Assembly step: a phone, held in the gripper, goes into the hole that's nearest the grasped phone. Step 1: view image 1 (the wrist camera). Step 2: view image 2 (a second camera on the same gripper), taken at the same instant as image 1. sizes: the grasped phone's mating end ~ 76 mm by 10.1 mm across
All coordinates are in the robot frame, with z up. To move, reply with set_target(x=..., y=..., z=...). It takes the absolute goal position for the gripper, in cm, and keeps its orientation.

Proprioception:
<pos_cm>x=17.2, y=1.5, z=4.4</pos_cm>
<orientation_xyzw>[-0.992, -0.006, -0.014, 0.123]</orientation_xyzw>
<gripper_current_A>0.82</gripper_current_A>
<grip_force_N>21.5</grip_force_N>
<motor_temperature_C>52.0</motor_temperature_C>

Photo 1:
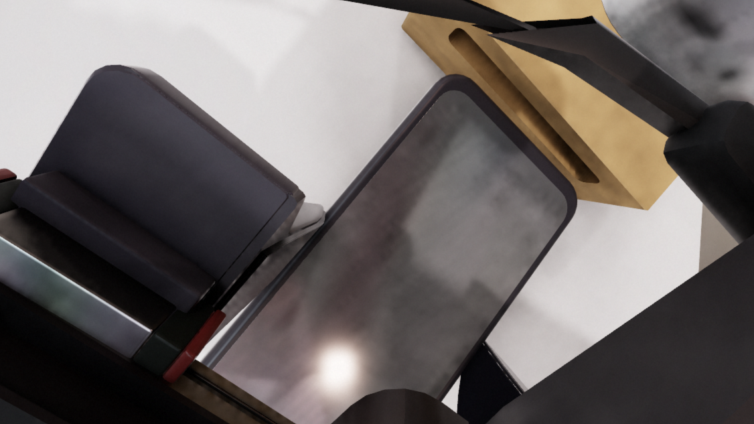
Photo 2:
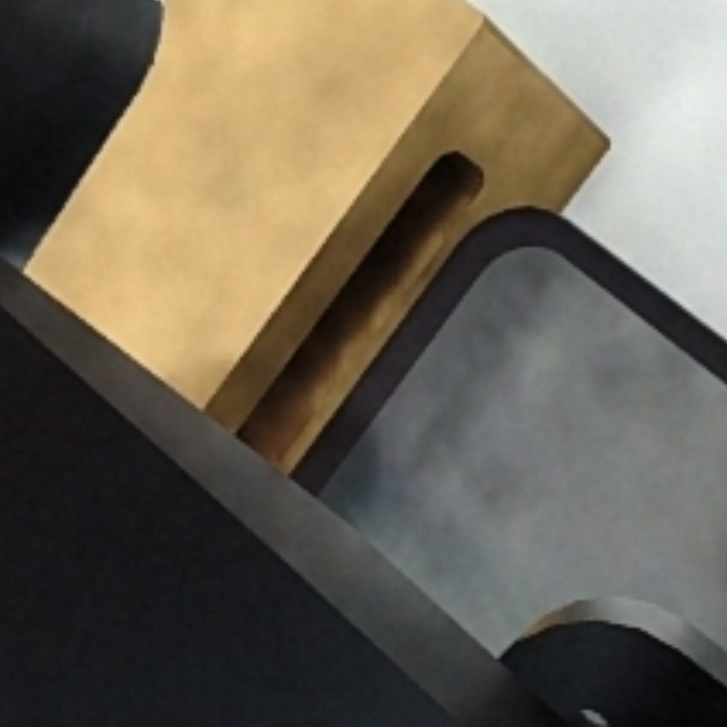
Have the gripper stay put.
set_target(x=17.2, y=1.5, z=4.4)
